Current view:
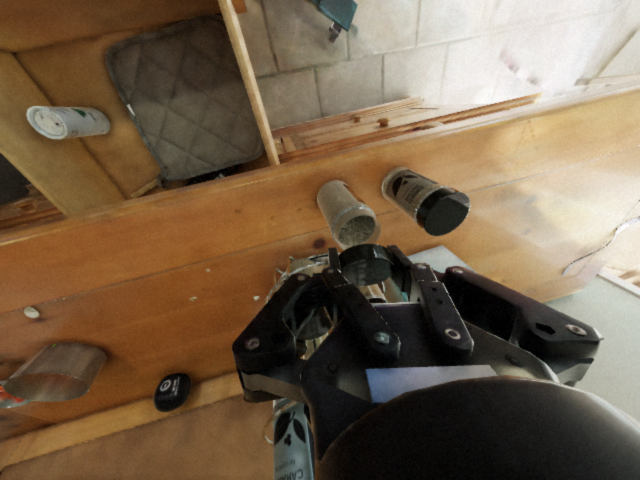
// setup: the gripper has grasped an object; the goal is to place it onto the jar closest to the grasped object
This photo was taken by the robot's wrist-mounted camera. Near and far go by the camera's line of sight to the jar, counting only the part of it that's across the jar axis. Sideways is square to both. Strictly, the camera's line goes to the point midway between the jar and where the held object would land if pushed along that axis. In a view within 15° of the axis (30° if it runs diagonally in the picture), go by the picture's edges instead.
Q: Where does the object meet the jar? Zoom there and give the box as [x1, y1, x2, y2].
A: [310, 200, 420, 310]
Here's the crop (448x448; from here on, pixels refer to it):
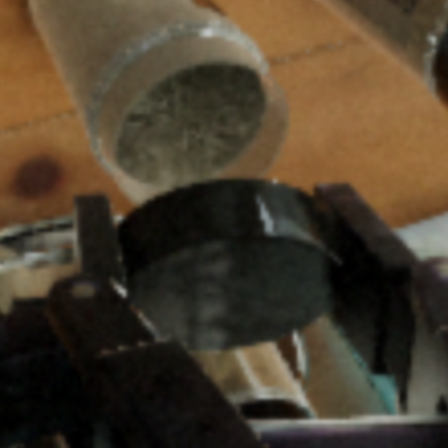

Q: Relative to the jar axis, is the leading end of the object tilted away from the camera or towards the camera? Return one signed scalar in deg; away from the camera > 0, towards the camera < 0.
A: -10

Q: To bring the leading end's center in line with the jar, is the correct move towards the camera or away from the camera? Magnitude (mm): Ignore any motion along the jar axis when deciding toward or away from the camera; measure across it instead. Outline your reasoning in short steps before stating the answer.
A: Leading end at (216, 245), jar at (201, 141)
Gap along the axis ≈ 20.7 mm
Pushed straight on, it lands at (181, 185)
Its miss has a component of 27.0 px away from the camera
Scale that way ≈ 3.53 px/mm
Offset = 27.0 / 3.53 = 7.6 mm
Answer: 7.6 mm towards

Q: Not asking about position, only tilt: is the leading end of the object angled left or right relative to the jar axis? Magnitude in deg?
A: 17° right
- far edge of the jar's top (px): (236, 200)
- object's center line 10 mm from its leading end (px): (224, 289)
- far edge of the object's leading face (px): (253, 292)
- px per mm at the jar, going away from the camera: 3.6
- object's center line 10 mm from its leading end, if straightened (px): (236, 278)
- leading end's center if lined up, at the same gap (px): (239, 198)
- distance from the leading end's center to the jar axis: 11.5 mm
